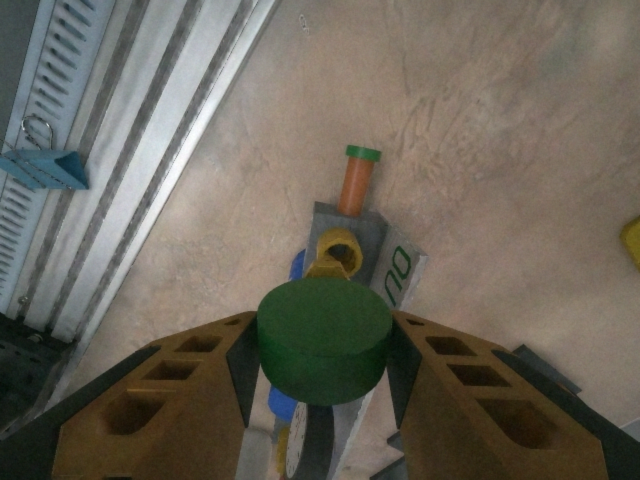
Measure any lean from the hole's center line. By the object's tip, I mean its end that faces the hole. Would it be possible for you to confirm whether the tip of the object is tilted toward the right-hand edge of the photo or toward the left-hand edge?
It is tilted toward the right-hand edge.
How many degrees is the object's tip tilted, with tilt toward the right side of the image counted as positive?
3°
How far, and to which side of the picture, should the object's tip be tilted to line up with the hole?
3° to the left
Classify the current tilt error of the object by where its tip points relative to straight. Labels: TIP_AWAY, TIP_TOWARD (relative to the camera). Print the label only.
TIP_AWAY
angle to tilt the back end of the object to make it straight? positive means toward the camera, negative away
-6°
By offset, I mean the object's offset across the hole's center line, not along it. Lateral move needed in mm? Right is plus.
8.8 mm
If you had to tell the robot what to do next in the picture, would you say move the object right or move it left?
I'd say move it right.
